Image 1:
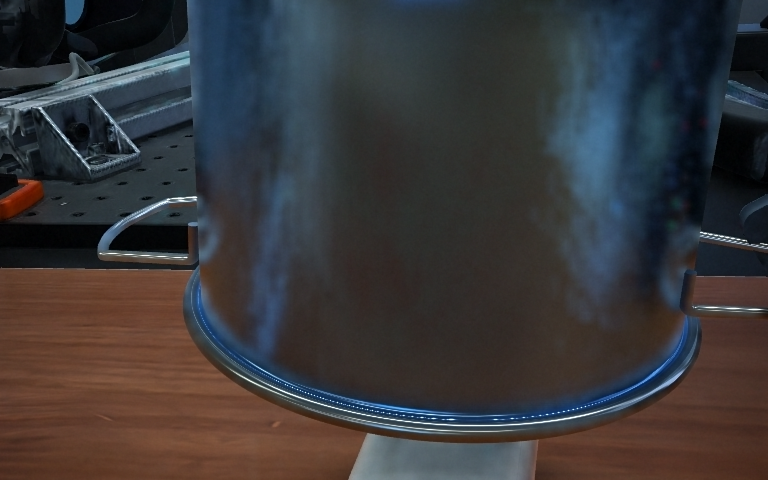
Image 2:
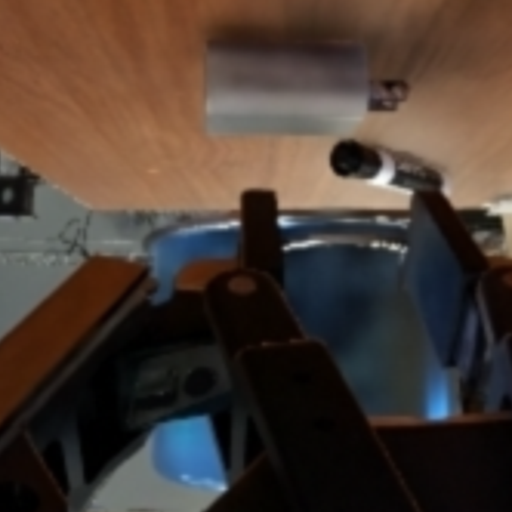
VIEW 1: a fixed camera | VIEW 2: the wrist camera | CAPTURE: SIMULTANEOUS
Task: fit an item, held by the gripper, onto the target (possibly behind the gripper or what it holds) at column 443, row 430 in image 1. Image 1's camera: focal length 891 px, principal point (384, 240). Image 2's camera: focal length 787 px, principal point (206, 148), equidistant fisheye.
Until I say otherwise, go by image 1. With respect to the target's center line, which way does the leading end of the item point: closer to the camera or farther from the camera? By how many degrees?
Farther, 0.9 deg

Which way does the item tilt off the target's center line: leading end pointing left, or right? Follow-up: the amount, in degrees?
Left, 4.8 deg

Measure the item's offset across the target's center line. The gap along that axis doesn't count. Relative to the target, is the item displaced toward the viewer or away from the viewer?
Toward the viewer

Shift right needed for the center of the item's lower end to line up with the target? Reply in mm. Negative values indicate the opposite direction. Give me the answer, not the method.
0.3
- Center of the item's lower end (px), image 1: (437, 299)
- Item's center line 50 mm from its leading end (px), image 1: (453, 43)
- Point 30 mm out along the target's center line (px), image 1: (439, 306)
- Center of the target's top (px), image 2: (281, 127)
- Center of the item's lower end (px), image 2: (305, 241)
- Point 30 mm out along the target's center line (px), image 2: (282, 225)
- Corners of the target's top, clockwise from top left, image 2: (203, 114), (368, 116), (349, 138), (202, 136)
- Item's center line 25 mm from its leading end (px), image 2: (307, 325)
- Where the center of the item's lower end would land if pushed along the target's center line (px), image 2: (304, 126)
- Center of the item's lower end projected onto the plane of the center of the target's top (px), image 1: (442, 449)
